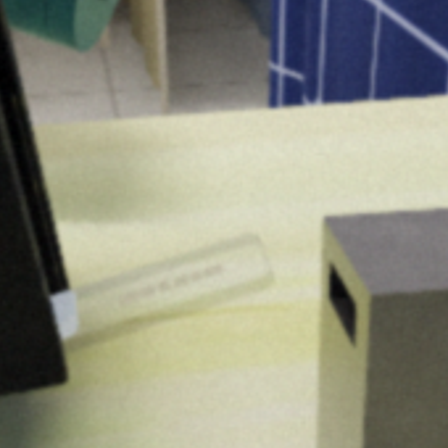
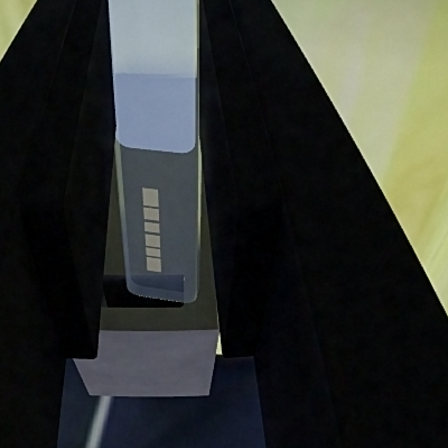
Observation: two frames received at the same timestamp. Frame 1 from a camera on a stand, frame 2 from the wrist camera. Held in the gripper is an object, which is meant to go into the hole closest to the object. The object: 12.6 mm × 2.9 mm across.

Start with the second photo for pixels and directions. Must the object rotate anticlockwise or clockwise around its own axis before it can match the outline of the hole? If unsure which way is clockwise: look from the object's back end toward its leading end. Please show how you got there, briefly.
Across its leading end, its midline runs from (129, 289) to (197, 299)
Matched to the hole, that would run from (128, 295) to (197, 294)
So it's rolled about 13° clockwise
Final answer: Anticlockwise
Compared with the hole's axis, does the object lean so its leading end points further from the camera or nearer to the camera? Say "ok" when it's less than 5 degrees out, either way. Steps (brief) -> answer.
If it were straight, the object would be seen about 28° from end-on
It's seen about 43° from end-on
Its back end leans 43 - 28 = 15° further from the camera, so its leading end points nearer to the camera
Final answer: Nearer
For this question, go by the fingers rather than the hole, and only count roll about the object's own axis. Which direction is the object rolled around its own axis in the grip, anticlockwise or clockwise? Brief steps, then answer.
Across its leading end, its midline runs from (129, 289) to (197, 299)
Square in the fingers, that would run from (128, 295) to (197, 293)
So it's rolled about 14° clockwise
Final answer: Clockwise
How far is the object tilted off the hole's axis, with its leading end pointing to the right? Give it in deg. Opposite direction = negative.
-1
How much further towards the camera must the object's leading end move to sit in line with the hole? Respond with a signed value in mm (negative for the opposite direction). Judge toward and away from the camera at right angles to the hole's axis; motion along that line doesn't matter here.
-7.5
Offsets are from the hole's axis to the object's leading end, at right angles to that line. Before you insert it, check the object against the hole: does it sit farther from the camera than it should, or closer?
Closer
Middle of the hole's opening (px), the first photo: (341, 302)
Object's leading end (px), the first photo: (266, 256)
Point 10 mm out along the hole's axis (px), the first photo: (282, 306)
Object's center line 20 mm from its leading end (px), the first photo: (151, 293)
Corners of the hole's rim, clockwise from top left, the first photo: (330, 259), (356, 306), (354, 349), (328, 299)
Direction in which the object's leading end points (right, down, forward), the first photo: [0.95, -0.31, 0.02]
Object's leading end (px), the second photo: (163, 294)
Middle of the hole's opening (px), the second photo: (141, 291)
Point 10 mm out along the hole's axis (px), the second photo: (138, 267)
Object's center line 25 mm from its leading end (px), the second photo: (158, 185)
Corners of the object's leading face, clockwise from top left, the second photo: (131, 284), (198, 294), (195, 305), (127, 295)
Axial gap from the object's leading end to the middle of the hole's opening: 12.0 mm
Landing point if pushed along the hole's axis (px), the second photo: (164, 321)
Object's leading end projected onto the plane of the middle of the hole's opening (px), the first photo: (336, 251)
